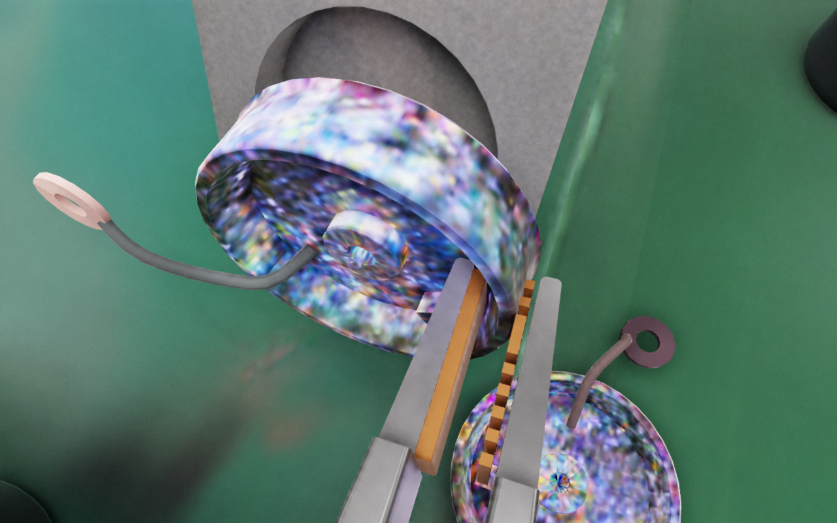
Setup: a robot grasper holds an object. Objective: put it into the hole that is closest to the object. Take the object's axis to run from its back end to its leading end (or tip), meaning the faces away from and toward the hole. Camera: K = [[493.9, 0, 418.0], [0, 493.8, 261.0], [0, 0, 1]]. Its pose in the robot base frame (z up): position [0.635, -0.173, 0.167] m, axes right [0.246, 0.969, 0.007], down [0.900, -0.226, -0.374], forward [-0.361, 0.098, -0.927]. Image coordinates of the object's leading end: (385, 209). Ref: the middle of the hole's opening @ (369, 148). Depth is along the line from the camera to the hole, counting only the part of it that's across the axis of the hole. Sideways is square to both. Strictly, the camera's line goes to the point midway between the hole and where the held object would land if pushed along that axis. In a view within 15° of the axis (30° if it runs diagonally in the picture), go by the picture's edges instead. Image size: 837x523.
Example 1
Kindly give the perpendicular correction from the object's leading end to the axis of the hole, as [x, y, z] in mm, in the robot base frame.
[-8.0, -17.9, -8.6]
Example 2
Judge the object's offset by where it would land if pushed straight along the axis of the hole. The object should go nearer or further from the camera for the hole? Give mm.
Further, 16.7 mm.
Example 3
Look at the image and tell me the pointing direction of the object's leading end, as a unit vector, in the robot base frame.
[-0.80, 0.58, -0.17]
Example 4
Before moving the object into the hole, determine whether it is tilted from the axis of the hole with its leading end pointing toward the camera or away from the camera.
toward
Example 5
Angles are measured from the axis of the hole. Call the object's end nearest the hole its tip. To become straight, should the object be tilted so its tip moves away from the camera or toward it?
It should be tilted so its tip moves away from the camera.
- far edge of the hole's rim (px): (317, 219)
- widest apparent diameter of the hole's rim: 270 px
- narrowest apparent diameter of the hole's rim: 213 px
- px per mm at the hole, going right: 3.3
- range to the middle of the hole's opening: 15.7 cm
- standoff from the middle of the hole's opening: 36.5 mm
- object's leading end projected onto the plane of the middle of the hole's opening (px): (433, 140)
